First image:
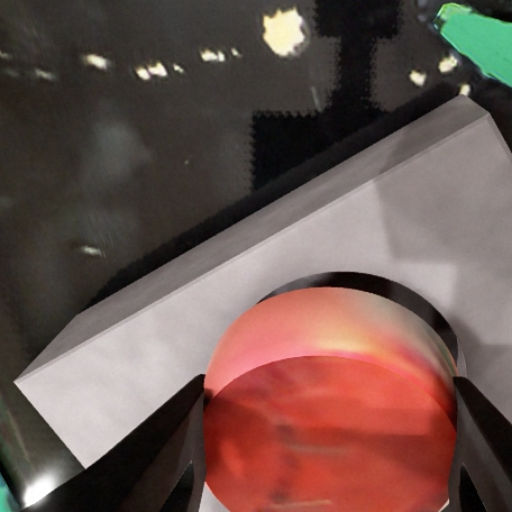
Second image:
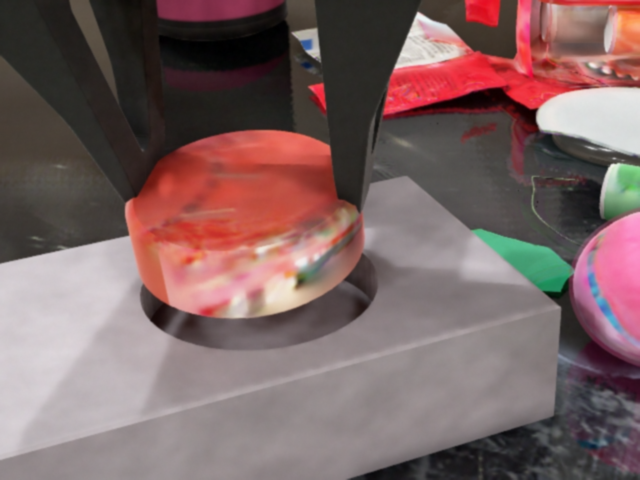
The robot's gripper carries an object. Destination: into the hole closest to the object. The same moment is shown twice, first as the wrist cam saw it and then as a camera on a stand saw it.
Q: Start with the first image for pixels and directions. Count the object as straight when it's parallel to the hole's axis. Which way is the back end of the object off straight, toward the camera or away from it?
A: Away from the camera, by 8°.

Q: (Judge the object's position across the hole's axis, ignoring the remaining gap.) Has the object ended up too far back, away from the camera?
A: No

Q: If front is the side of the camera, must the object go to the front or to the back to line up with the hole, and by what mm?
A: To the back, 3.9 mm.

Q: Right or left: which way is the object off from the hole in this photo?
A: It's off to the left.

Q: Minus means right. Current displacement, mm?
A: 2.4 mm

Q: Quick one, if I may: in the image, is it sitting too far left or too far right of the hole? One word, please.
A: left
